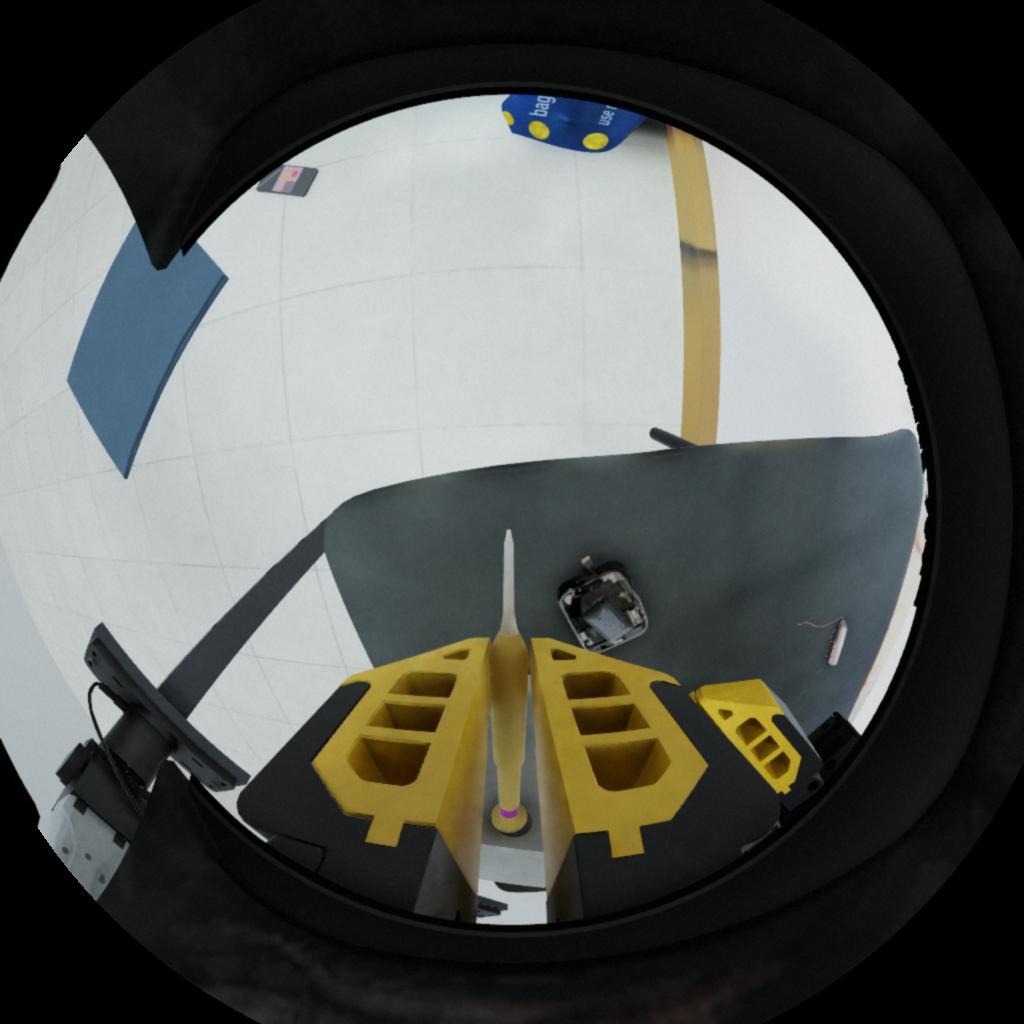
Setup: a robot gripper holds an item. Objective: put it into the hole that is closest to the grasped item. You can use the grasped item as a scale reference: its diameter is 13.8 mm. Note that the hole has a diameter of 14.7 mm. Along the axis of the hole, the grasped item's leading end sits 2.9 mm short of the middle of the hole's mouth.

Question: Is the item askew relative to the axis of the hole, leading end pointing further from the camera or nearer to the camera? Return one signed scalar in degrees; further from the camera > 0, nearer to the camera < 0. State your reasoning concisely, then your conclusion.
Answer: If it were straight, the item would be seen about 25° from end-on
It's seen about 24° from end-on
Its rear end leans 25 - 24 = 1° nearer to the camera, so its leading end points further from the camera
=> +1

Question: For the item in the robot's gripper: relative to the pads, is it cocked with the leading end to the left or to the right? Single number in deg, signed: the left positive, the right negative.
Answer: +1
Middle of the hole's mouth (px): (514, 822)
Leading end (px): (509, 819)
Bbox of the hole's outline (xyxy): [495, 807, 532, 837]
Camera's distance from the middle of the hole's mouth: 17.6 cm
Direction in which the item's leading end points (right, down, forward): [0.00, 0.93, 0.36]
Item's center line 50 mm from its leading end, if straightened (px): (507, 754)
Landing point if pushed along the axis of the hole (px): (509, 821)
